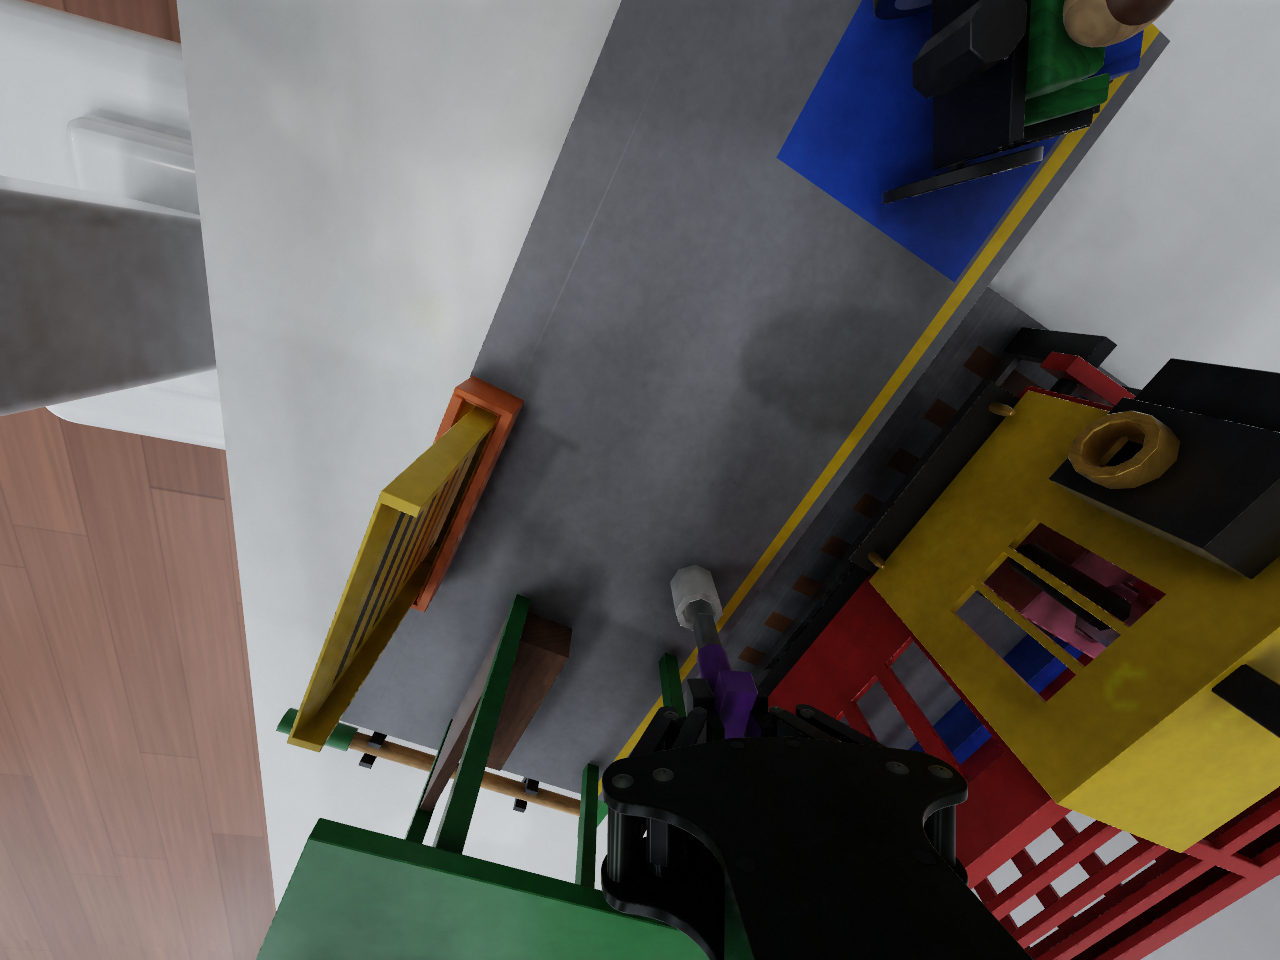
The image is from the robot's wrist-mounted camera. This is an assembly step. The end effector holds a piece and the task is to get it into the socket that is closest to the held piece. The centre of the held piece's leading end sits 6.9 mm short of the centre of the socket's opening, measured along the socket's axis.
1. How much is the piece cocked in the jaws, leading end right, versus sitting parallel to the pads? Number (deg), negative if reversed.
0

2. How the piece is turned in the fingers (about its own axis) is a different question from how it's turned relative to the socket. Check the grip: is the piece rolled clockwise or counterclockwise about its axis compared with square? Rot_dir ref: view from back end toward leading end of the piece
Clockwise

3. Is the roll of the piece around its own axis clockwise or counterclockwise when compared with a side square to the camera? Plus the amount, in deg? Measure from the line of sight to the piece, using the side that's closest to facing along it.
23° clockwise

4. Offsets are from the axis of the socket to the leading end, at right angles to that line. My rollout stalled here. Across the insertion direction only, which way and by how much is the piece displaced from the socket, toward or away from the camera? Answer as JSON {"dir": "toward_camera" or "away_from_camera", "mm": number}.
{"dir": "toward_camera", "mm": 3}
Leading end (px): (701, 617)
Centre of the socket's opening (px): (699, 612)
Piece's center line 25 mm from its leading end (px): (711, 656)
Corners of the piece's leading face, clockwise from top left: (696, 611), (710, 612), (707, 623), (693, 622)
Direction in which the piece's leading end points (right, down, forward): [-0.05, -0.39, 0.92]
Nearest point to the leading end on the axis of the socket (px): (701, 622)
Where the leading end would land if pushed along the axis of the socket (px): (699, 608)
